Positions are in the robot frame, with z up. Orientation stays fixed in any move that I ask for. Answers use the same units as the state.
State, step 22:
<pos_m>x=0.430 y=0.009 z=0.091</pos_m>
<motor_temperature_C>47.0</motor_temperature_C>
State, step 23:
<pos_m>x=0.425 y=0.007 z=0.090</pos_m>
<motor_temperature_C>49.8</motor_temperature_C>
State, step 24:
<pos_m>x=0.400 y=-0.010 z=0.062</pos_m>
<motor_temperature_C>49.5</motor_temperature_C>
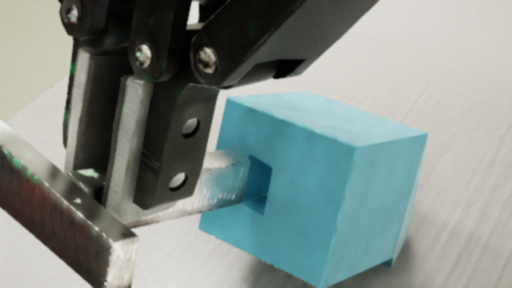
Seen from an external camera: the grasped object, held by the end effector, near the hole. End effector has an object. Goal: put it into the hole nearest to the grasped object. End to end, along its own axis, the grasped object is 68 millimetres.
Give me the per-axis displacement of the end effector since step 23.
x=-0.025 y=-0.017 z=-0.028
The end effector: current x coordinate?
0.400
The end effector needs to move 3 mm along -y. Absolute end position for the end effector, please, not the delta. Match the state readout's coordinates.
x=0.400 y=-0.013 z=0.062
